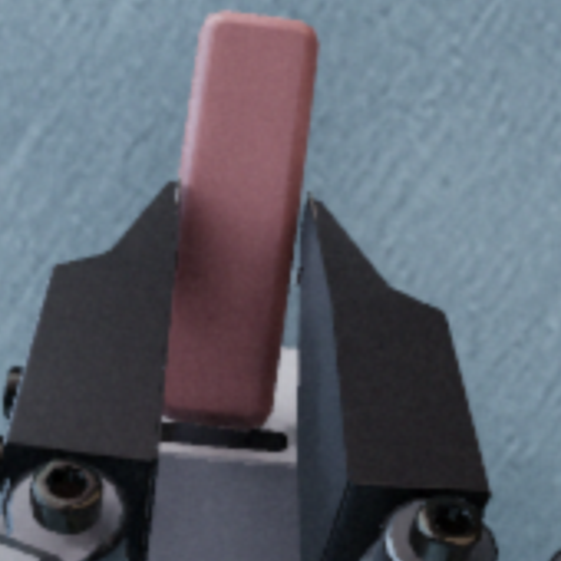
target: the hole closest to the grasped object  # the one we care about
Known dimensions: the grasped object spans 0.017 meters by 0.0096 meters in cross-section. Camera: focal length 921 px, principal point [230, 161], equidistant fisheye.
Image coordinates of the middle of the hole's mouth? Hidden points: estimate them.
[220, 436]
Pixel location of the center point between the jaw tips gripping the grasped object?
[239, 192]
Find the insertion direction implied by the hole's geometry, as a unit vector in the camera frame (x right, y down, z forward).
[-0.07, 1.00, -0.03]
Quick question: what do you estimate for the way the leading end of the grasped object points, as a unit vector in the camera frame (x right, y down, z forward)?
[-0.13, 0.98, -0.14]
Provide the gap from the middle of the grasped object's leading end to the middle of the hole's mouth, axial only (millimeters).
1.6 mm
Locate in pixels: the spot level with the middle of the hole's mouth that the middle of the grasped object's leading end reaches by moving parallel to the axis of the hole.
[207, 434]
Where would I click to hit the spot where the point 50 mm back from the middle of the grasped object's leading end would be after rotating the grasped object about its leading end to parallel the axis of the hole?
[235, 61]
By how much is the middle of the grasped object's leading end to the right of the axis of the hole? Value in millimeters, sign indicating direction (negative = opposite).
-1.8
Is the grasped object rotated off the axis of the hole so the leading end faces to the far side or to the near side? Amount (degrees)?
near side, 7°
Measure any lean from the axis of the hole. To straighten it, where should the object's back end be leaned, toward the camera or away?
It should be leaned toward the camera.
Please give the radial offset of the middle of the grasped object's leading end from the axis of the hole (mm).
1.9 mm
